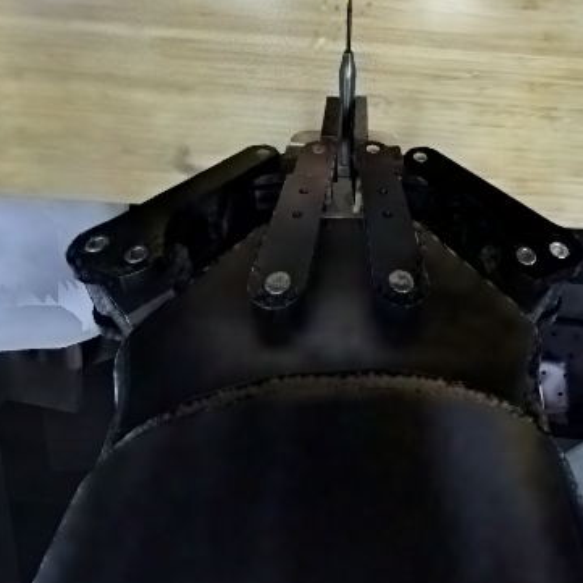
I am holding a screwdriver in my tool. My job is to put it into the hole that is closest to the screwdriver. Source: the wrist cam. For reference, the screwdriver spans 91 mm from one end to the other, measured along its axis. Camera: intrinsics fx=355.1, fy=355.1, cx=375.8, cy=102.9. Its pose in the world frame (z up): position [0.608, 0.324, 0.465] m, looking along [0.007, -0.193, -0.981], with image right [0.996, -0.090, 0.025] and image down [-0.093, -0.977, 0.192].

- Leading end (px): (344, 173)
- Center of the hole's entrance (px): (357, 196)
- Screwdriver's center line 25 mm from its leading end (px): (345, 134)
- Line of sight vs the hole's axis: 44.8 deg
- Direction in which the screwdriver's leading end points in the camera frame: [-0.07, 0.86, 0.50]
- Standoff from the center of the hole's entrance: 2.6 cm
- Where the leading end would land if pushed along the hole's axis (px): (350, 208)
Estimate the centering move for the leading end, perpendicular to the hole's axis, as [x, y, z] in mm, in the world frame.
[3.9, 2.8, -7.8]
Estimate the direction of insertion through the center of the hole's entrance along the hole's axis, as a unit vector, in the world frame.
[0.00, -0.94, -0.34]
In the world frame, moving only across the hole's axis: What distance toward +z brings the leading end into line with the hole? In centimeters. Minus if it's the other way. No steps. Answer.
-0.8
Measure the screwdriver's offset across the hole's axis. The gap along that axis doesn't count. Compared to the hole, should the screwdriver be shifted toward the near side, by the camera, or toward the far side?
Toward the far side, 8 mm.
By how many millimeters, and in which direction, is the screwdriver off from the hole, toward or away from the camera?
8 mm toward the camera
